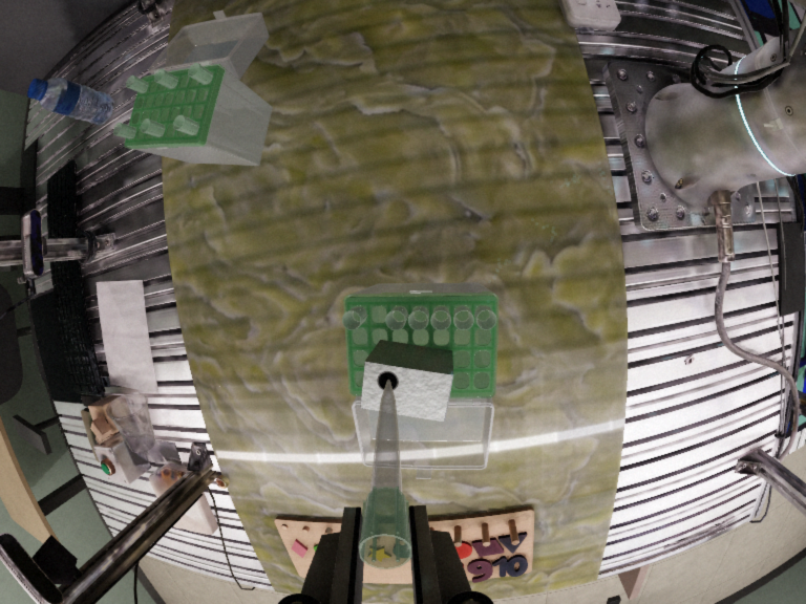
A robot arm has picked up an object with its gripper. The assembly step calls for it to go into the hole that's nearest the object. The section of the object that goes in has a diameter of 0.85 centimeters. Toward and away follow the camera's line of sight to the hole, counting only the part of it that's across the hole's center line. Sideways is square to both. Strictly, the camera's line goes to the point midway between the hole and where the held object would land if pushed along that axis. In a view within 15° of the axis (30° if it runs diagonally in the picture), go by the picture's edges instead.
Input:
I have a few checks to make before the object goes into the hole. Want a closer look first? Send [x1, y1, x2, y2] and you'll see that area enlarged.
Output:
[340, 320, 450, 430]
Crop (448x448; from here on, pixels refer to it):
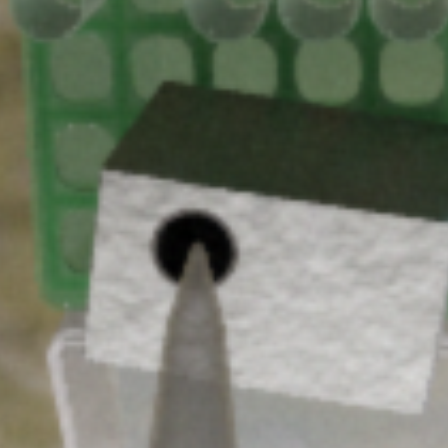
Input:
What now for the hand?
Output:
Tilt the object's back end 7° to the left and 5° further from the camera, pivoting on its leading end. Move the object 2 mm further from the camera. Then push it straight in.
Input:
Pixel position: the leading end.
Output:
[197, 247]
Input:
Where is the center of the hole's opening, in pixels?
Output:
[194, 250]
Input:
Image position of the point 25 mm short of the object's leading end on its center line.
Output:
[196, 303]
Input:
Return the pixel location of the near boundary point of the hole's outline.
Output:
[209, 217]
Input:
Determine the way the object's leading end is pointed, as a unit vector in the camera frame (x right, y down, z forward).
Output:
[-0.03, -0.11, 0.99]
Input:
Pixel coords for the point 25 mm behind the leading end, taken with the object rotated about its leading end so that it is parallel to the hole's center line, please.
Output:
[171, 307]
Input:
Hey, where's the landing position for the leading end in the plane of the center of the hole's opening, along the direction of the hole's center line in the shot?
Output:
[199, 242]
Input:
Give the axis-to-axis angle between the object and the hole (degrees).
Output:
9
